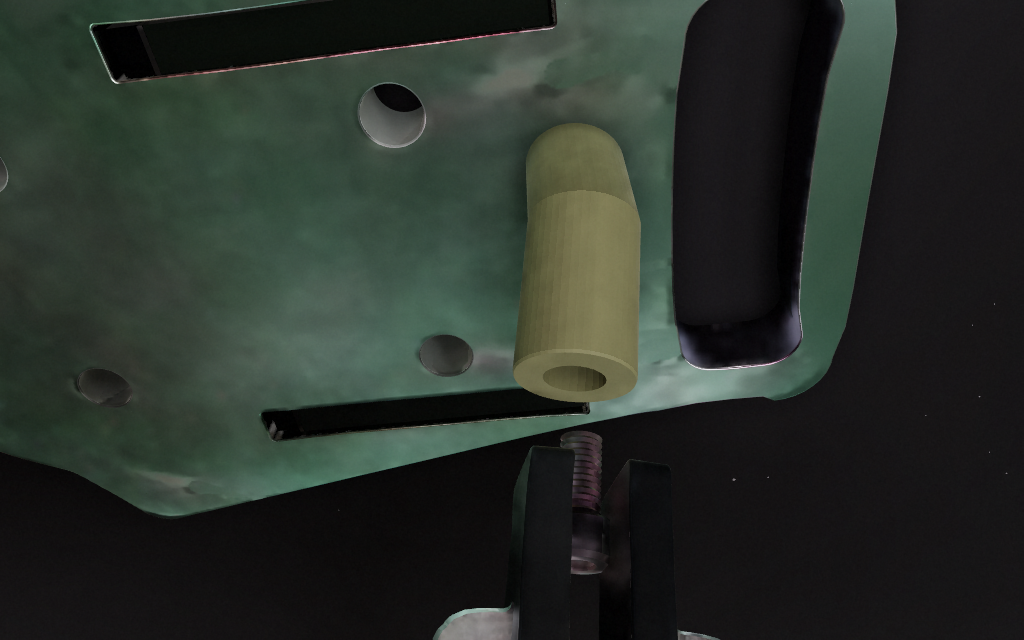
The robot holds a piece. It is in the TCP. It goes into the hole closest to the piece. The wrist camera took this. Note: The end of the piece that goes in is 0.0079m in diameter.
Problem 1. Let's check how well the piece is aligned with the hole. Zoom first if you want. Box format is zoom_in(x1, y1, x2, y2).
zoom_in(370, 230, 730, 590)
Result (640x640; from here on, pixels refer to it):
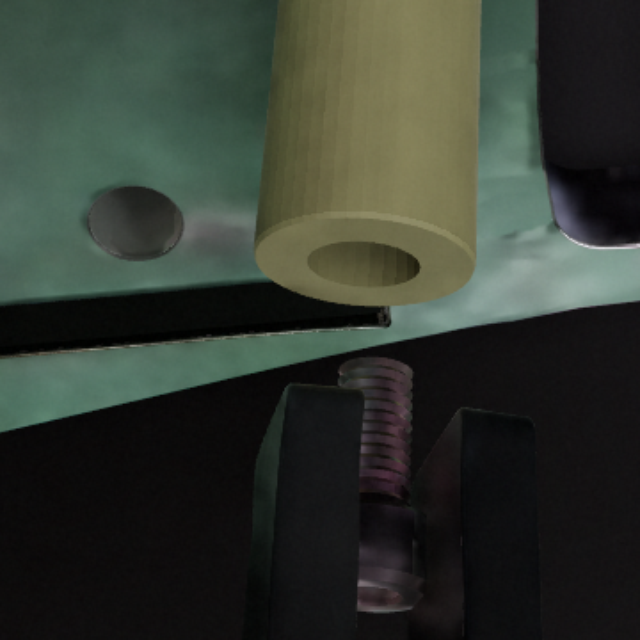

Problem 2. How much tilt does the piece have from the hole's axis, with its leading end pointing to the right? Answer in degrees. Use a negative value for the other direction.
-1

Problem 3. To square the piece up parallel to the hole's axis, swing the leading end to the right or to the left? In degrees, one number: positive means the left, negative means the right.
-1
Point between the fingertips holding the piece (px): (383, 432)
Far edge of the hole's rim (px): (362, 287)
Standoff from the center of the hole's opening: 0.0087 m
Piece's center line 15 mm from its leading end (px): (370, 510)
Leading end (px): (375, 372)

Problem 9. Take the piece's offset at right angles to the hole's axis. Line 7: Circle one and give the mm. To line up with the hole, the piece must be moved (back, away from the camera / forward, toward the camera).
Forward, toward the camera, 8.3 mm

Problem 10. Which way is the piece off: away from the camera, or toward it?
away
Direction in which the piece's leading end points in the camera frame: [0.08, -0.84, 0.54]
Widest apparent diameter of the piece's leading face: 75 px
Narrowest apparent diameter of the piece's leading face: 31 px
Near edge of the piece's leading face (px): (376, 356)
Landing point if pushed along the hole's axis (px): (379, 296)

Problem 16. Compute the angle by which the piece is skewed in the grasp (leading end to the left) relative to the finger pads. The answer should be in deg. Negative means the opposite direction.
-1

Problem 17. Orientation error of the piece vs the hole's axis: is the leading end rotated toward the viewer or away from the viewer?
Away

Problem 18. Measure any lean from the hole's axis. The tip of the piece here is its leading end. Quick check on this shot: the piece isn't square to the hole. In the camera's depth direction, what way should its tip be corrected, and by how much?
Toward the camera, 5°
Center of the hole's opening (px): (363, 265)
